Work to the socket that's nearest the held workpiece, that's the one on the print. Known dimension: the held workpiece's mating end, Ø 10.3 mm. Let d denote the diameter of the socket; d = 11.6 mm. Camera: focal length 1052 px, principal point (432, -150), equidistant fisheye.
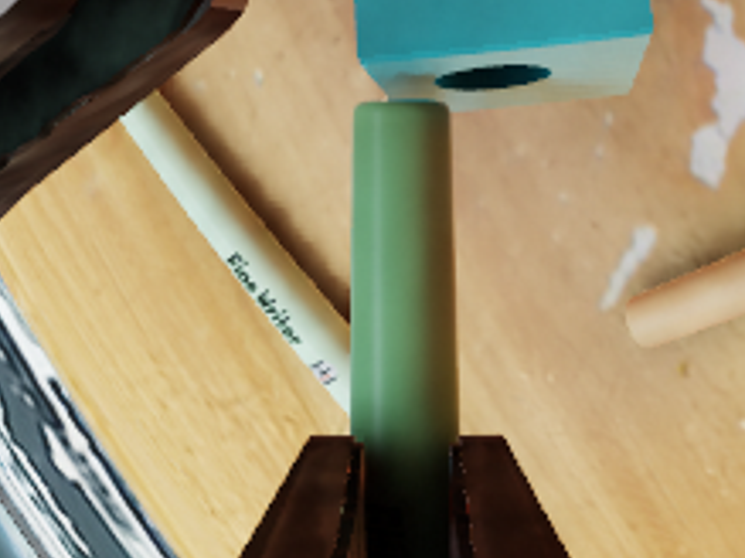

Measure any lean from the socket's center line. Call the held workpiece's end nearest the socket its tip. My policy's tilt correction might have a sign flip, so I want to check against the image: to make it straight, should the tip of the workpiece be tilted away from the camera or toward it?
The tip should be tilted away from the camera.

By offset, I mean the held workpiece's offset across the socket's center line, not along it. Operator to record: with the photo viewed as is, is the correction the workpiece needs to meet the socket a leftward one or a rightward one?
Rightward

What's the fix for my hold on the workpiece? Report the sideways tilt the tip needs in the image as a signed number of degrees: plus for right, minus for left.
-3.7°

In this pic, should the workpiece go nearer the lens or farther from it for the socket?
Farther

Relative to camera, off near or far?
Near

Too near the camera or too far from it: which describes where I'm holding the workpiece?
Too near the camera.
